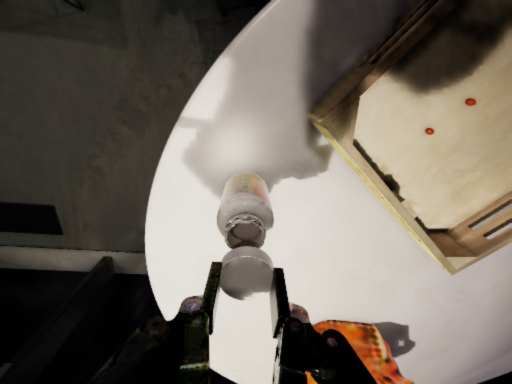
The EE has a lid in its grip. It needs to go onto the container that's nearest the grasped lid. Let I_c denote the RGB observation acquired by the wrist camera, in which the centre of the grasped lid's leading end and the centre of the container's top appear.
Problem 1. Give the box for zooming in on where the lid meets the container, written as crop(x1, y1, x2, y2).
crop(180, 200, 290, 310)
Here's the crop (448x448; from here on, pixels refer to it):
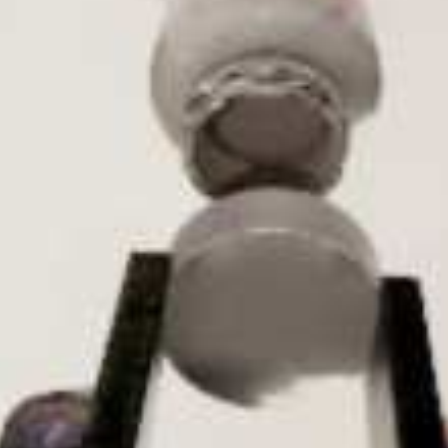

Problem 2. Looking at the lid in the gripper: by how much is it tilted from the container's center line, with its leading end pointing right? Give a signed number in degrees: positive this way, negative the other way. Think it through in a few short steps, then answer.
Leading end at (271, 279)
10 mm back along its center line: (270, 319)
If it were straight, that would be at (271, 323)
The difference has a component of 1.1 px left
At about 5.8 px/mm, that's 1.1 / 5.8 = 0.2 mm
Its rear end leans asin(0.2 / 10) = 1° that way, so its leading end points right
Answer: 1

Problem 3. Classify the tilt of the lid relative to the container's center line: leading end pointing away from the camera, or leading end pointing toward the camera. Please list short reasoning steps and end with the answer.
Leading end at (271, 279)
10 mm back along its center line: (270, 319)
If it were straight, that would be at (271, 323)
The difference has a component of 3.5 px toward the camera
At about 4.18 px/mm, that's 3.5 / 4.18 = 0.8 mm
Its rear end leans asin(0.8 / 10) = 5° that way, so its leading end points away from the camera
Answer: away

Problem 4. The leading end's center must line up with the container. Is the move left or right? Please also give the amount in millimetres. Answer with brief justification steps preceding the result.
Leading end at (271, 279), container at (264, 157)
Gap along the axis ≈ 30.4 mm
Pushed straight on, it lands at (272, 171)
Its miss has a component of 8.1 px right
Scale that way ≈ 4.66 px/mm
Offset = 8.1 / 4.66 = 1.7 mm
Answer: left, 1.7 mm

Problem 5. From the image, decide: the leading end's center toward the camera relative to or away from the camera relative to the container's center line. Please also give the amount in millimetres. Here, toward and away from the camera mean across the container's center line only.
away, 3.6 mm

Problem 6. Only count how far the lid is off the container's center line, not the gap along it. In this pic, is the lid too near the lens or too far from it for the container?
Too far
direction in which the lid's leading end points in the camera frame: [-0.02, -0.36, 0.93]
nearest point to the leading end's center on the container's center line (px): (262, 264)
